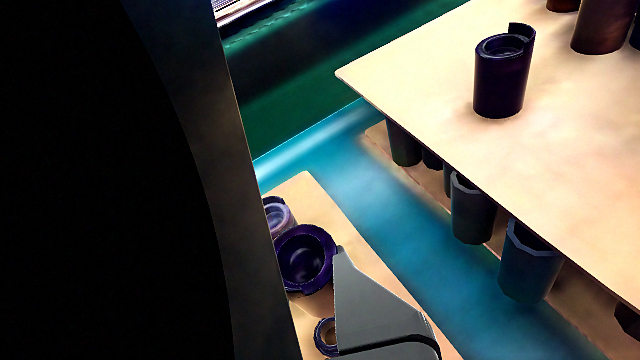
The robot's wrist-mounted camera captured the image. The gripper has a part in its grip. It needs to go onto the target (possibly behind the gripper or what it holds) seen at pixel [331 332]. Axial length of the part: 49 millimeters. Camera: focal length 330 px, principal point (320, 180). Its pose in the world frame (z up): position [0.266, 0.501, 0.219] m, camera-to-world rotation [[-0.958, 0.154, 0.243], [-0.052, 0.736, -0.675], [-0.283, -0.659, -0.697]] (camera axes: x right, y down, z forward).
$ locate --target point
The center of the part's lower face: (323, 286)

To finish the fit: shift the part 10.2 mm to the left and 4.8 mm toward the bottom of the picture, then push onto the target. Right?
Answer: Not yet. Swing the part's back end 3° to the left and 10° toward the top of the picture, pivoting on its bottom. Then make that move, and guide it straight on.
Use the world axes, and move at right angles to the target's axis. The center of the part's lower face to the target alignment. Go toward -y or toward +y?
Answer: +y
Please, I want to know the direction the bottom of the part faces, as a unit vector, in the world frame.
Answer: [0.06, -0.17, -0.98]
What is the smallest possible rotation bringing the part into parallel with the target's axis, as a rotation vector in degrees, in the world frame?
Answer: [10, 4, 0]
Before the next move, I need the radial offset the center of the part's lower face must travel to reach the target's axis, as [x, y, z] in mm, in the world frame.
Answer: [9.9, 5.4, 0.0]
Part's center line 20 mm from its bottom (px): (314, 274)
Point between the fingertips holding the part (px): (310, 264)
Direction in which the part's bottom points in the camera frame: [0.23, 0.53, 0.82]
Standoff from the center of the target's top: 51.5 mm
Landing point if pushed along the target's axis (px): (346, 322)
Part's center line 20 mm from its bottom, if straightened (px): (312, 267)
